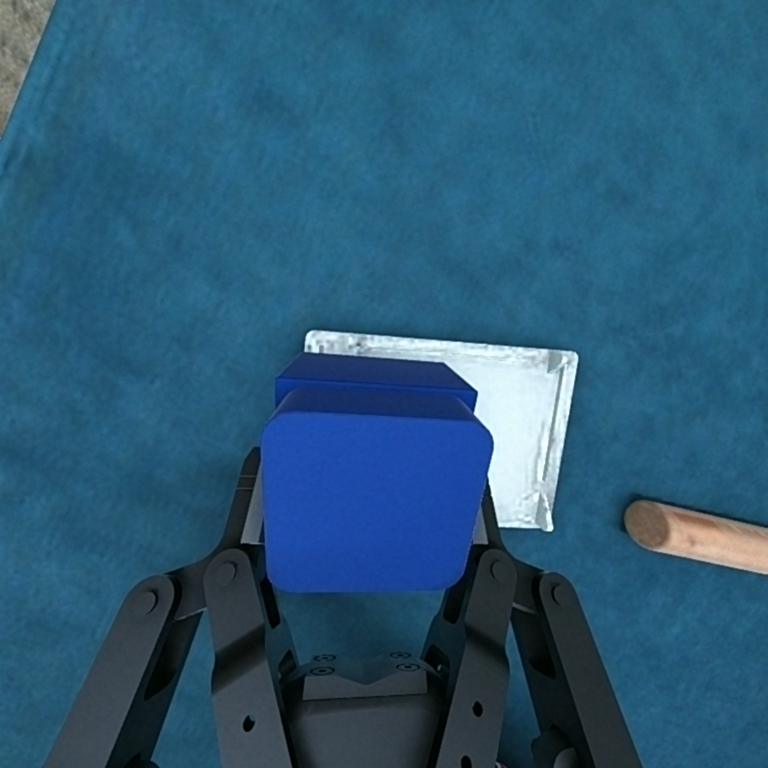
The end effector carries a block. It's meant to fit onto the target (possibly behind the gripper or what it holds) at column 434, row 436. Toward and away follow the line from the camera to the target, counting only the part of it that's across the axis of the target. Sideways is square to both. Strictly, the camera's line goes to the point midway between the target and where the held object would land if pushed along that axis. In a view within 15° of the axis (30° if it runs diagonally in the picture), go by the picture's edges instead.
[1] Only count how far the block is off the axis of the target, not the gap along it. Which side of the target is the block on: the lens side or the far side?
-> the lens side
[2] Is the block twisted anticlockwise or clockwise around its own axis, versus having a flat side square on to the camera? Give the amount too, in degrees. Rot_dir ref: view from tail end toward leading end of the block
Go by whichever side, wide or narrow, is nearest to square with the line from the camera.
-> clockwise, 8°
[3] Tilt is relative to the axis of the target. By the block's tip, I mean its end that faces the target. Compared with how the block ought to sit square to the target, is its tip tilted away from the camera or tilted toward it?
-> Toward it
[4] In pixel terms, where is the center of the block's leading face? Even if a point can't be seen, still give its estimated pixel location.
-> [369, 422]
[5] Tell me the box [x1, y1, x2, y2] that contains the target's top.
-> [289, 327, 580, 529]
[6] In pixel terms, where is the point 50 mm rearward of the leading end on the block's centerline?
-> [373, 496]
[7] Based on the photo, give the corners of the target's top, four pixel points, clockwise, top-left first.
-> [298, 327], [580, 351], [550, 529], [289, 522]
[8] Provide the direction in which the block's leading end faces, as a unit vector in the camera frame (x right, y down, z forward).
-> [-0.08, -0.31, 0.95]
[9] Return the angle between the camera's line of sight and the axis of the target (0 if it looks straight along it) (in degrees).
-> 23°
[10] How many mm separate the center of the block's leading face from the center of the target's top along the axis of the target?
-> 12.0 mm
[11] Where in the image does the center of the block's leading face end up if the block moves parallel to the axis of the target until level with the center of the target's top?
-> [368, 416]
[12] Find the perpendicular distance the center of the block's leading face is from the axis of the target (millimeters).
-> 36.9 mm
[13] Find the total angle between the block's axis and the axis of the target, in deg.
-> 11°
